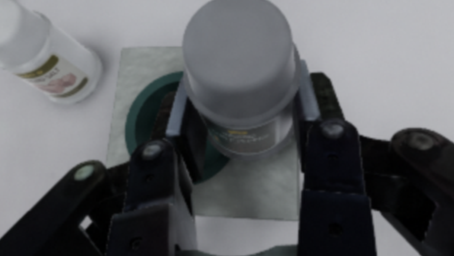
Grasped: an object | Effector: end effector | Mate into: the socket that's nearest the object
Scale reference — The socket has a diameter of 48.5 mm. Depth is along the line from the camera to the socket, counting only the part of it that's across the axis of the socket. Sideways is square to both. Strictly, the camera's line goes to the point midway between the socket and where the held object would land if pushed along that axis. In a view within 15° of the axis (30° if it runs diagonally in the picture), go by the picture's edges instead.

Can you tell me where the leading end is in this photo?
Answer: (248, 114)

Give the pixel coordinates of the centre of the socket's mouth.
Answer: (181, 126)

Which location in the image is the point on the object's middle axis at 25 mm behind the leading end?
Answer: (245, 95)

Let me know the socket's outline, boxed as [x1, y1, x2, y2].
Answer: [134, 80, 229, 175]

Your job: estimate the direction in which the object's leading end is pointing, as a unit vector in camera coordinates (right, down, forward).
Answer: [0.14, 0.28, 0.95]

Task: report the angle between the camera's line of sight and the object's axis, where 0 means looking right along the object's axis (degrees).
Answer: 17

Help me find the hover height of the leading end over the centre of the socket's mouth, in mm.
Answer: 6

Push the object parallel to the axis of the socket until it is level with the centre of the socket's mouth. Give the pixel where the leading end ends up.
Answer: (249, 117)
